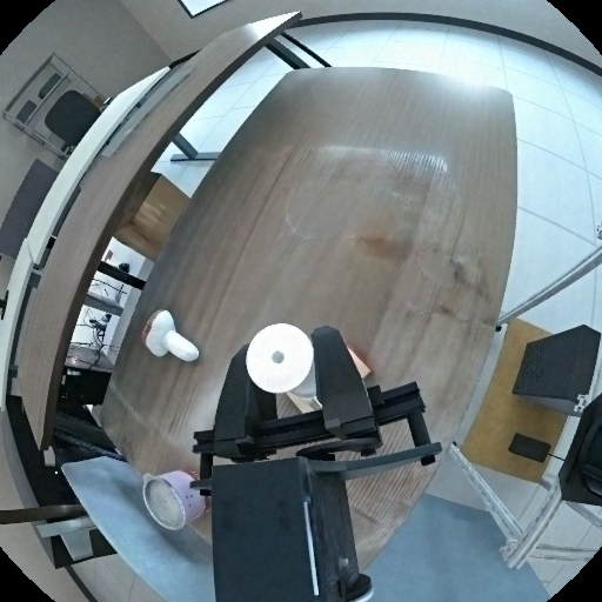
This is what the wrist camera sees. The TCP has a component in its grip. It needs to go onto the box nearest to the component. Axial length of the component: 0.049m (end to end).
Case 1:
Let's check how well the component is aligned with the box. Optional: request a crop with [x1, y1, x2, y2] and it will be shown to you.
[240, 270, 470, 500]
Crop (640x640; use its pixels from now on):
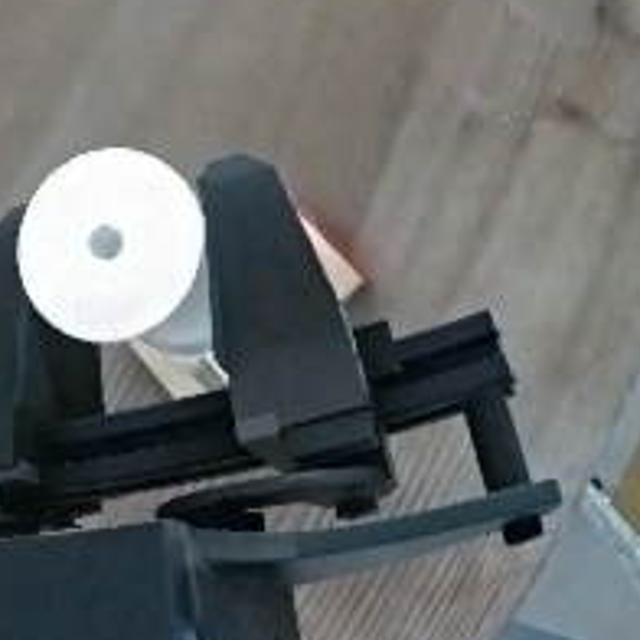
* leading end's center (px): (188, 285)
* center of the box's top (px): (232, 301)
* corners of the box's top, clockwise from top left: (108, 320), (265, 169), (368, 276), (199, 429)
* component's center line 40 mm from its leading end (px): (125, 253)
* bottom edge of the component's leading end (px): (186, 356)
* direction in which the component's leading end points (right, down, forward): [0.28, 0.38, 0.88]
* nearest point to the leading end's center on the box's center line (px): (134, 303)
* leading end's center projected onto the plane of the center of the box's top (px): (270, 288)

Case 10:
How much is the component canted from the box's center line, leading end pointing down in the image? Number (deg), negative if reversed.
7

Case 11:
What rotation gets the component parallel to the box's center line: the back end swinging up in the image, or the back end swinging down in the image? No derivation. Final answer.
down

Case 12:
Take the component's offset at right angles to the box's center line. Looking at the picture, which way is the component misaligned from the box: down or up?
Up

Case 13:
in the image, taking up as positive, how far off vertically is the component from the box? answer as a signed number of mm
+4 mm

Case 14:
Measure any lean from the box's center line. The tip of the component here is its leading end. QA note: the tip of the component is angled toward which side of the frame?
Left

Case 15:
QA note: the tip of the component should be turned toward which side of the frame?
Right
